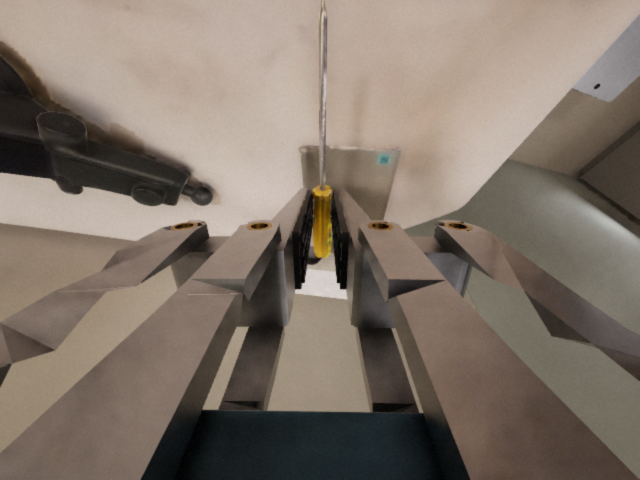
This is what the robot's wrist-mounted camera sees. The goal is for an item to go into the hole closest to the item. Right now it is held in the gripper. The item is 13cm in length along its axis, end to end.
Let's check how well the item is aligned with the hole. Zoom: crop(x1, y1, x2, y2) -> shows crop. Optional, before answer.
crop(280, 200, 380, 300)
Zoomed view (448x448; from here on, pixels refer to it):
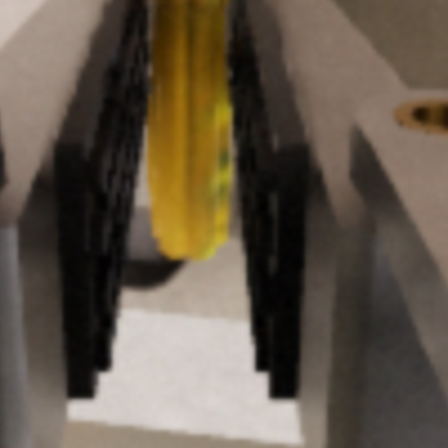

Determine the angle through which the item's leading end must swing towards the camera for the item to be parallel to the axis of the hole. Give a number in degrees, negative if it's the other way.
1

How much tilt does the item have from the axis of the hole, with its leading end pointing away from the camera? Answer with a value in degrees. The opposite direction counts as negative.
1

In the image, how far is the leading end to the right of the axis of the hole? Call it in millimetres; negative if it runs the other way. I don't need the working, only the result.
9
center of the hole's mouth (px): x=136, y=245
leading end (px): x=190, y=238
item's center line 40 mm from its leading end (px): x=190, y=59
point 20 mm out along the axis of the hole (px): x=131, y=165
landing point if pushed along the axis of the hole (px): x=190, y=252
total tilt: 1°
